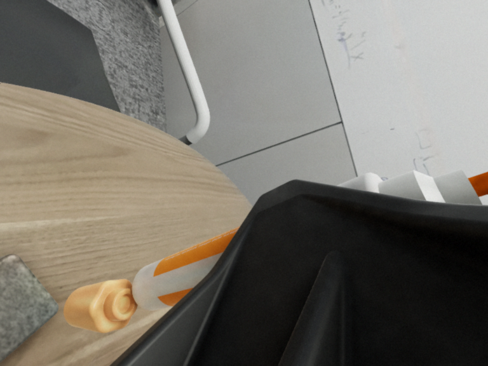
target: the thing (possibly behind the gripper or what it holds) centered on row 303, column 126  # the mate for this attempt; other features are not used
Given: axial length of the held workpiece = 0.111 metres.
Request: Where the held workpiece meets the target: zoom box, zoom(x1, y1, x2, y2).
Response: zoom(80, 206, 240, 366)
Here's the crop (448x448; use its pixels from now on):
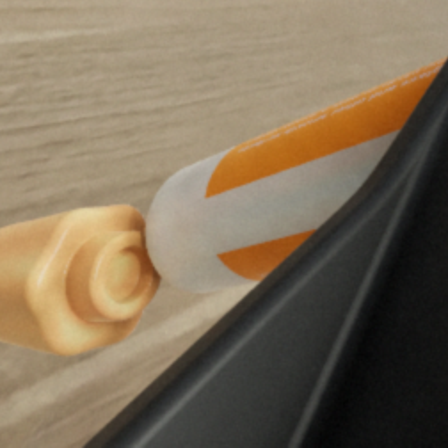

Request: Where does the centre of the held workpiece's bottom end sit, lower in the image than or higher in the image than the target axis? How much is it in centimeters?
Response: Higher, 0.56 cm

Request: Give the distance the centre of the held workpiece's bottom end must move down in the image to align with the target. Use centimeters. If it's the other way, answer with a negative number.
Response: +0.56

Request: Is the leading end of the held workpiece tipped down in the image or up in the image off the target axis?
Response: Down

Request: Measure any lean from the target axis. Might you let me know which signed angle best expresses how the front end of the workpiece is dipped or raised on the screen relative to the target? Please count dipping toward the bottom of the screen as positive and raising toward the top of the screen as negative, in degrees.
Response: +5°

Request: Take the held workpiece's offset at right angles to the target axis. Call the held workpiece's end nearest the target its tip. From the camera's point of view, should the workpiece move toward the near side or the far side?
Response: Toward the near side.

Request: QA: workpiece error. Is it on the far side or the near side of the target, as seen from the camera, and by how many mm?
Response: Far side, 8.8 mm

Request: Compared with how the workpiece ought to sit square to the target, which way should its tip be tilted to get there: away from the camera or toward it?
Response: Toward it

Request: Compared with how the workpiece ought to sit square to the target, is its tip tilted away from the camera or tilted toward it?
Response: Away from the camera
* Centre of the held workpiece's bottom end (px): (204, 225)
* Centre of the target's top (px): (130, 274)
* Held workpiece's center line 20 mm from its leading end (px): (282, 202)
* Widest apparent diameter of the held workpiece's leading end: 131 px
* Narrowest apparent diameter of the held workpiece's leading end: 113 px
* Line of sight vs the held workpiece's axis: 28°
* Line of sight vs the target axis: 35°
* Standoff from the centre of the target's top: 0.35 cm
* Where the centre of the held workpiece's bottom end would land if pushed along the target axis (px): (188, 227)
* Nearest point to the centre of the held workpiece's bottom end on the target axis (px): (147, 273)
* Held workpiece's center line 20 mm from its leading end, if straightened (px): (308, 216)
